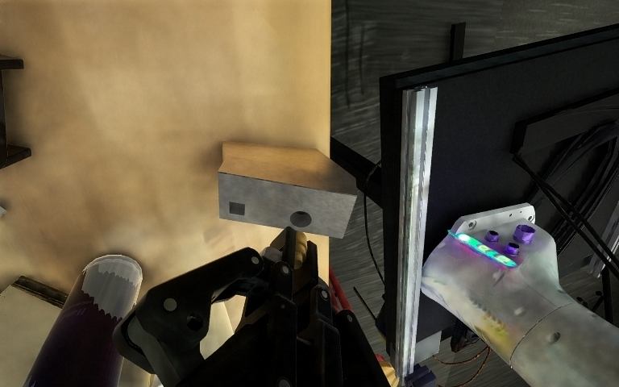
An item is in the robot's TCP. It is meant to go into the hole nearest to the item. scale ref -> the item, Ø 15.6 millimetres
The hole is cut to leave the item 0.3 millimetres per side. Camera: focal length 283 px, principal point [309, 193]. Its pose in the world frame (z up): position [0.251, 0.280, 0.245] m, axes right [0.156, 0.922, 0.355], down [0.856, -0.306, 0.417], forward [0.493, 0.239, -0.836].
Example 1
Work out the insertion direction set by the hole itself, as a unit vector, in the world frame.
[-0.12, 0.44, -0.89]
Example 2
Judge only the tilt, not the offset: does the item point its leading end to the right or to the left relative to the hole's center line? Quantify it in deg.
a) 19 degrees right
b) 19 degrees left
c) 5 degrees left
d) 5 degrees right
c
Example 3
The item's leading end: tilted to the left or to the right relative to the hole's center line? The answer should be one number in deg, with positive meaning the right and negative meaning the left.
-5
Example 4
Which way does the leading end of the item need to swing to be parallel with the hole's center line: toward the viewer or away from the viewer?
toward
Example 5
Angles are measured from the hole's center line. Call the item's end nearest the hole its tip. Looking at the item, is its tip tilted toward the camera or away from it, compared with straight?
away
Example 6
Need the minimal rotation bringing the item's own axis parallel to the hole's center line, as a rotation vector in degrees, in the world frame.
[8, 7, 2]
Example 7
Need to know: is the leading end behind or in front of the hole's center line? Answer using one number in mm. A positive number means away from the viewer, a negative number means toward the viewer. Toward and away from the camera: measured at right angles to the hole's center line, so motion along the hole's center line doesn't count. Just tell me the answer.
-0.7
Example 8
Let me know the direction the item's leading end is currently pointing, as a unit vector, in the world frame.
[0.01, 0.31, -0.95]
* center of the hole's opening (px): [300, 219]
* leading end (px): [295, 239]
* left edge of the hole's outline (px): [289, 218]
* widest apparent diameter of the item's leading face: 23 px
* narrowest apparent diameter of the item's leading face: 18 px
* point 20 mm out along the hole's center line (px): [298, 239]
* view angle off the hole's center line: 43 degrees
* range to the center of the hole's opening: 21.0 cm
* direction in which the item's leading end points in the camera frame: [-0.05, -0.48, 0.88]
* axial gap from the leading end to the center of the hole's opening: 20.9 mm
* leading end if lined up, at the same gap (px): [298, 240]
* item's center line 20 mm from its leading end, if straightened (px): [292, 262]
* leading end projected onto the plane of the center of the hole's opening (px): [298, 218]
